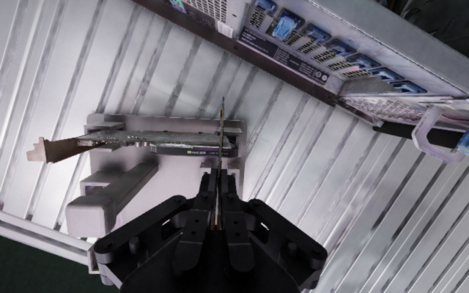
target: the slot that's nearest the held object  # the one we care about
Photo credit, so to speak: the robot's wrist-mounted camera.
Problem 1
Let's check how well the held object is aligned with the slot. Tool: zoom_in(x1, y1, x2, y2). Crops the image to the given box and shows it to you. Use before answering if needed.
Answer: zoom_in(110, 123, 280, 293)
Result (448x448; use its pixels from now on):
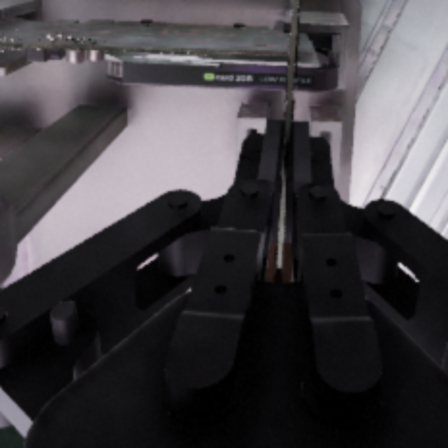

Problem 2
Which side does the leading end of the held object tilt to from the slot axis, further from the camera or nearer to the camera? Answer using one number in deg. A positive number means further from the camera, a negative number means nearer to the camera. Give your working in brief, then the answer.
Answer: Leading end at (280, 234)
50 mm back along its center line: (285, 155)
If it were straight, that would be at (285, 138)
The difference has a component of 15.0 px nearer to the camera
At about 1.63 px/mm, that's 15.0 / 1.63 = 9.2 mm
Its tail end leans asin(9.2 / 50) = 11° that way, so its leading end points further from the camera
Answer: +11

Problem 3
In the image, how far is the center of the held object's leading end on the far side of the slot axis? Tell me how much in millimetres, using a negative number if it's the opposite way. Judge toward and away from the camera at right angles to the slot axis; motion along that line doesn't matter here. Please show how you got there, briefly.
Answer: Leading end at (280, 234), slot at (278, 263)
Gap along the axis ≈ 23.6 mm
Pushed straight in, it lands at (278, 274)
Its miss has a component of 10.7 px nearer to the camera
Scale that way ≈ 1.78 px/mm
Offset = 10.7 / 1.78 = 6.0 mm
Answer: -6.0

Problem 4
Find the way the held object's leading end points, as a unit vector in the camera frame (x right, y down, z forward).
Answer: [-0.09, 0.77, 0.63]

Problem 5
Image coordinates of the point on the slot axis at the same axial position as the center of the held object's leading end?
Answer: (280, 224)

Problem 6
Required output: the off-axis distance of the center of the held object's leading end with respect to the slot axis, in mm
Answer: 6.0 mm
